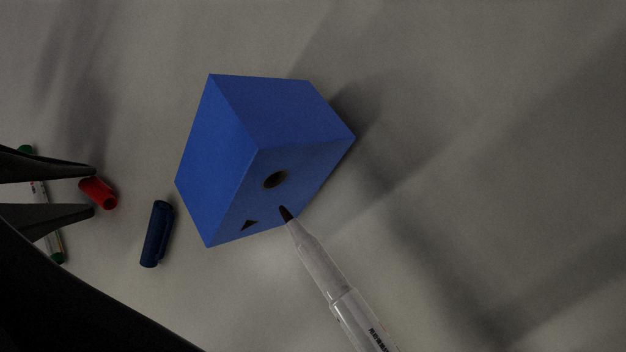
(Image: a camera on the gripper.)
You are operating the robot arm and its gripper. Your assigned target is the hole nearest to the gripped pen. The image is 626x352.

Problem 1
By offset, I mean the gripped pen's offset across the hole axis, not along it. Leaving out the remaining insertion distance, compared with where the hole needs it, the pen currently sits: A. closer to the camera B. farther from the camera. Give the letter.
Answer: B

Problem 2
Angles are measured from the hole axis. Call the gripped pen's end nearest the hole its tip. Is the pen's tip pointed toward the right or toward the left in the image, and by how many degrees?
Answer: Toward the left, 2°

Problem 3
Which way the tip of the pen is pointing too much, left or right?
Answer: It points too much to the left.

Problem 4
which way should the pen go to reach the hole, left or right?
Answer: right

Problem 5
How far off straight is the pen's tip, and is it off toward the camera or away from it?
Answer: 4°, toward the camera

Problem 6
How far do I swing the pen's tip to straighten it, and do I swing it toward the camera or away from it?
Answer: 4°, away from the camera
